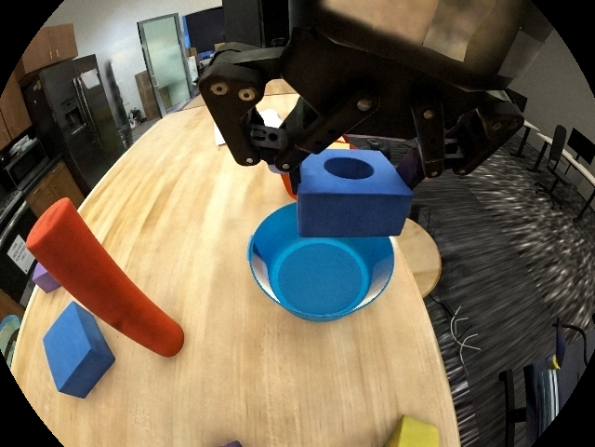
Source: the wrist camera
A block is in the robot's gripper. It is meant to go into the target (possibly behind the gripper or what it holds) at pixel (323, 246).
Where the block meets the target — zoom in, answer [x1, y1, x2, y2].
[160, 110, 450, 400]
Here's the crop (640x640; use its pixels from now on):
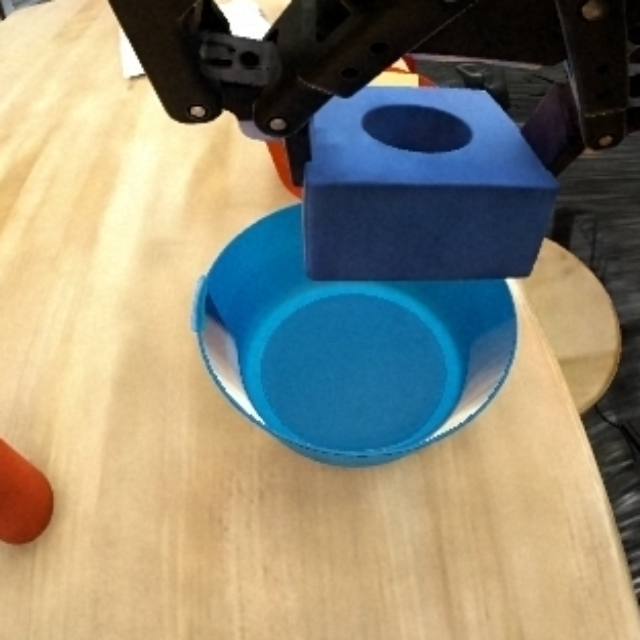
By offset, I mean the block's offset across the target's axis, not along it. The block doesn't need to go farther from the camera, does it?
No, it doesn't.
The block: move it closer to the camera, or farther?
Closer
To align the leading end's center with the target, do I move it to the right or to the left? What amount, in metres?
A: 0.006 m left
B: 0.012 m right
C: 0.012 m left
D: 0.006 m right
C
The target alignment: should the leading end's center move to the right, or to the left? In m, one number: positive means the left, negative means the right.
0.012
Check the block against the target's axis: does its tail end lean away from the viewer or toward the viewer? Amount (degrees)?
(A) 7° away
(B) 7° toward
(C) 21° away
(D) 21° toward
A
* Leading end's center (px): [404, 214]
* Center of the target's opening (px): [360, 301]
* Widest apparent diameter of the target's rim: 311 px
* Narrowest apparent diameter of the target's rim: 249 px
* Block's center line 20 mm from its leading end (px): [410, 167]
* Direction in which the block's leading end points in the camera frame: [0.01, 0.78, 0.63]
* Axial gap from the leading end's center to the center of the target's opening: 0.019 m
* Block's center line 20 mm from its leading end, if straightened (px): [409, 171]
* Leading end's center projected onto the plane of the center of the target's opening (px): [399, 249]
